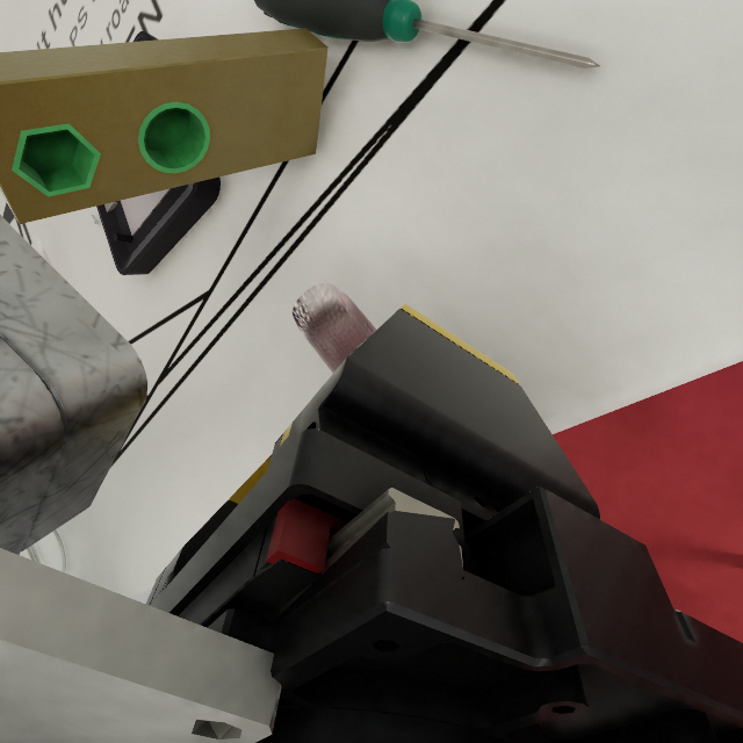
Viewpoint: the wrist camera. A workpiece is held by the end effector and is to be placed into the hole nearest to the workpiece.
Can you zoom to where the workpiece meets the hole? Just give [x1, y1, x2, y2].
[20, 50, 390, 420]
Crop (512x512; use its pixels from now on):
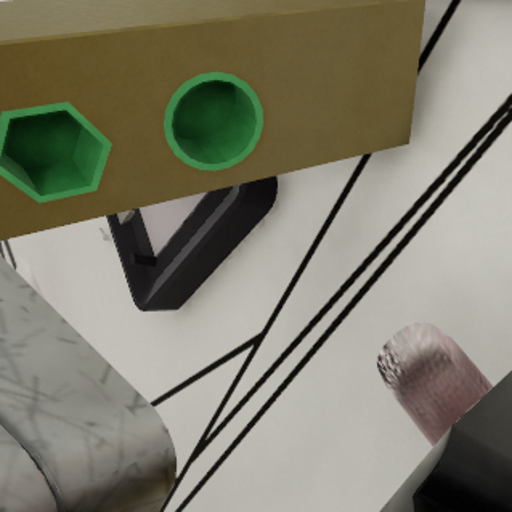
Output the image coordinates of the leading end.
x=400, y=340
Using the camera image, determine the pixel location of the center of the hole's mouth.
x=215, y=124
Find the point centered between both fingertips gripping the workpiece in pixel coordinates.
x=499, y=441
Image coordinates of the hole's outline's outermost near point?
x=187, y=90
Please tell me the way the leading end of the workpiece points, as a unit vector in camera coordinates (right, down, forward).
[-0.62, -0.75, 0.21]
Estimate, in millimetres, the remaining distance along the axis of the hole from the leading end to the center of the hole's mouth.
91.9 mm
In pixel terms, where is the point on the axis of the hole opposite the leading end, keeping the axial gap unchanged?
x=400, y=340
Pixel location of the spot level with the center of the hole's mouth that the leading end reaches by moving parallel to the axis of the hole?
x=216, y=124
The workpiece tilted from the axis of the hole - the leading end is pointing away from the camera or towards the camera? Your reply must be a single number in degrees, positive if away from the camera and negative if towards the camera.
-8
